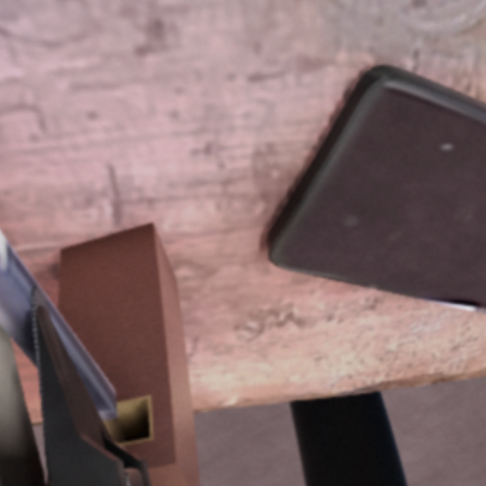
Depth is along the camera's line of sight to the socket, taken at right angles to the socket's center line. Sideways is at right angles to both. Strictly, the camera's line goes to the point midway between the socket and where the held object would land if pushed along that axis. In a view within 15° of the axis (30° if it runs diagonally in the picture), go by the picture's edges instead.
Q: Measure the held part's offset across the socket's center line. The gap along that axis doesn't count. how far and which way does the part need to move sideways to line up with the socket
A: 3 mm right

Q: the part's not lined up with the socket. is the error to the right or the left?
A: to the left

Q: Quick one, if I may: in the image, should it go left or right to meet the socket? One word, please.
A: right

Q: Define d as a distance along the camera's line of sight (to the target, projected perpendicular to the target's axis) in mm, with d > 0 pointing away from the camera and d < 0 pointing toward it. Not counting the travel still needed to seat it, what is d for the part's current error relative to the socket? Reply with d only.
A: 5

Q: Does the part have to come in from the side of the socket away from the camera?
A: Yes

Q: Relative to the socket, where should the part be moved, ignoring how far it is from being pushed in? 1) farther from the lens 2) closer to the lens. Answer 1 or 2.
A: 2

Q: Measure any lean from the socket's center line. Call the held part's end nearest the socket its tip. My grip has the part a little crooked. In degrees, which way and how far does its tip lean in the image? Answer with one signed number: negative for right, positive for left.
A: -3°

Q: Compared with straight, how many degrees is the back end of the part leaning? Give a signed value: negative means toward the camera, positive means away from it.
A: -2°

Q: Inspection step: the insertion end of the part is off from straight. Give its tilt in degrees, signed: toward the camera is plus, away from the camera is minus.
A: -2°
